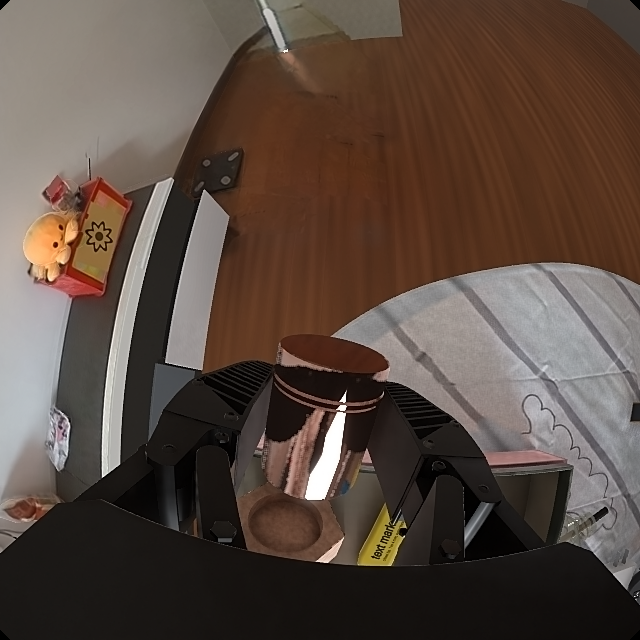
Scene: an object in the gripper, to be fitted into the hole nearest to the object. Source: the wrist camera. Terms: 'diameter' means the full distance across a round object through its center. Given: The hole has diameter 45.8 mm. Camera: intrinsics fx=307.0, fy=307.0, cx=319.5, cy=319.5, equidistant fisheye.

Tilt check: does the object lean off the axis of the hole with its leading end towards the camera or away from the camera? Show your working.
If it were straight, the object would be seen about 43° from end-on
It's seen about 52° from end-on
Its back end leans 52 - 43 = 9° away from the camera, so its leading end points towards the camera
Answer: Towards
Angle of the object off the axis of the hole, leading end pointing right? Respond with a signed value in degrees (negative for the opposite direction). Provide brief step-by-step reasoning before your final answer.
Leading end at (308, 468)
50 mm back along its center line: (332, 367)
If it were straight, that would be at (326, 374)
The difference has a component of 4.8 px right
At about 2.7 px/mm, that's 4.8 / 2.7 = 1.8 mm
Its back end leans asin(1.8 / 50) = 2° that way, so its leading end points left
Answer: -2
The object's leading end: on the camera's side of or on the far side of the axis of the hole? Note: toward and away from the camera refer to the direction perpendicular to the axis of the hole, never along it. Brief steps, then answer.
Leading end at (308, 468), hole at (285, 521)
Gap along the axis ≈ 64.7 mm
Pushed straight in, it lands at (294, 537)
Its miss has a component of 14.9 px towards the camera
Scale that way ≈ 1.33 px/mm
Offset = 14.9 / 1.33 = 11.2 mm
Answer: Camera's side
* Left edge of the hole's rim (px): (248, 513)
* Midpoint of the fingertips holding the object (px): (322, 392)
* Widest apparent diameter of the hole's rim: 75 px
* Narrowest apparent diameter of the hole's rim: 59 px
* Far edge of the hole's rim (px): (290, 493)
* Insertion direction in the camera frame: [-0.15, 0.93, 0.33]
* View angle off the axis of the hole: 33°
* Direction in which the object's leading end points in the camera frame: [-0.19, 0.96, 0.19]
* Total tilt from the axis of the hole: 9°
